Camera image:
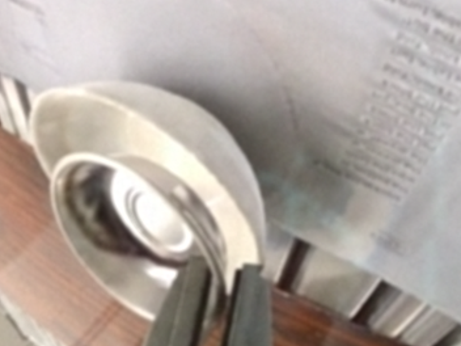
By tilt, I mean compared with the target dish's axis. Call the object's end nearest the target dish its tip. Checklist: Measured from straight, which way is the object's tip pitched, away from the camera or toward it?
The tip is pitched 8° away from the camera.
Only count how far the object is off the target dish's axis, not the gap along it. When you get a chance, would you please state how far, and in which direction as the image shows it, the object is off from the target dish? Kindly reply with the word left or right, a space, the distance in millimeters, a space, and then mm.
right 10.3 mm
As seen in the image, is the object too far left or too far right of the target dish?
Too far right
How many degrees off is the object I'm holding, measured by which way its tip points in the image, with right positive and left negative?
6°
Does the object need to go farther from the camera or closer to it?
Farther from the camera, by 21.4 mm.
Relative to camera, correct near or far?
Far
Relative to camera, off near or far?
Near
